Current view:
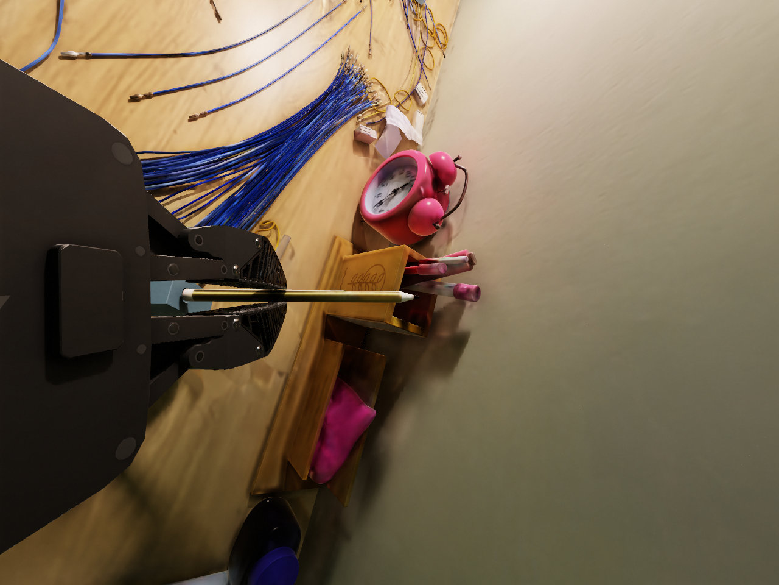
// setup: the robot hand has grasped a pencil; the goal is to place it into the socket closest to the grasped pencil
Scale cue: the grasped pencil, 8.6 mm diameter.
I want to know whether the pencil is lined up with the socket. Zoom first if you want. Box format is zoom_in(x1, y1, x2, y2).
zoom_in(150, 250, 250, 350)
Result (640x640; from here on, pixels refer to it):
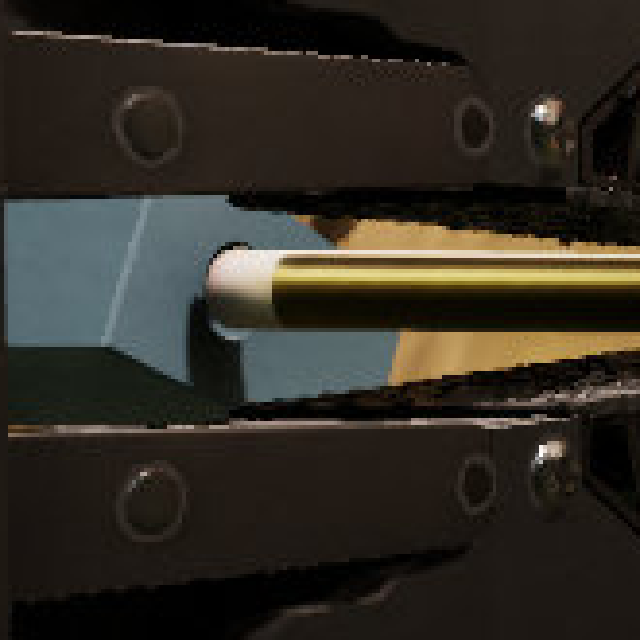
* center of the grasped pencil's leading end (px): (224, 289)
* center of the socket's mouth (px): (235, 290)
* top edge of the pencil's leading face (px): (225, 248)
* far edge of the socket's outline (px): (267, 290)
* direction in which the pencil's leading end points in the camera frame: [-0.99, -0.01, -0.12]
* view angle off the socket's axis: 59°
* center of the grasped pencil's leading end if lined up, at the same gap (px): (255, 290)
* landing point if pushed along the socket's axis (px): (204, 289)

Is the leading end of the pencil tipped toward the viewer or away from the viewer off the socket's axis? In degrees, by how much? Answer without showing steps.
toward, 1°

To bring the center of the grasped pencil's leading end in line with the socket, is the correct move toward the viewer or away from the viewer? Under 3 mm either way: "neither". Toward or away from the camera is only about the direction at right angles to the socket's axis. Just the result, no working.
away
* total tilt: 1°
